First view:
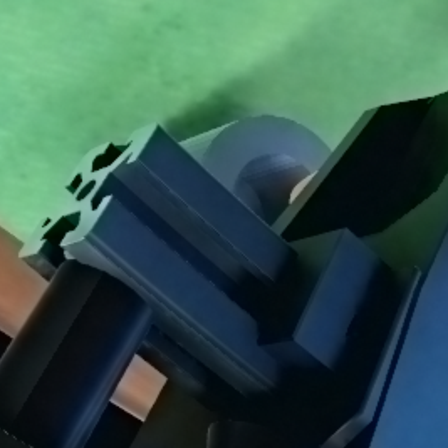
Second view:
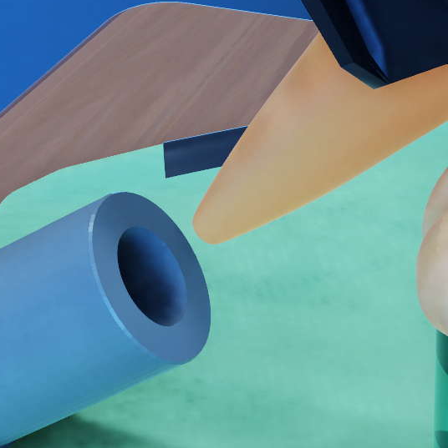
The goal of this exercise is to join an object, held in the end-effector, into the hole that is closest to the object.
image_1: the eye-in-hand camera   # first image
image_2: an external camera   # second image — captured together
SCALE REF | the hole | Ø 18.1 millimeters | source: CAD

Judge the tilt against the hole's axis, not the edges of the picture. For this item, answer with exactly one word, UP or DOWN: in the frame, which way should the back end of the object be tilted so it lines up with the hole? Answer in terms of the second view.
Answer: DOWN
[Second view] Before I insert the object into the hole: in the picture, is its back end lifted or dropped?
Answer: Lifted
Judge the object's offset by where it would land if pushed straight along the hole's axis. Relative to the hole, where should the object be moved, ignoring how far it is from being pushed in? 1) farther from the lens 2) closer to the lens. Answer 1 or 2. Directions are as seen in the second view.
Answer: 2
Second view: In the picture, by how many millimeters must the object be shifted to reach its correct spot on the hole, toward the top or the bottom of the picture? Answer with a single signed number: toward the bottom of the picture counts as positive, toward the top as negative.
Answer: +2.9 mm
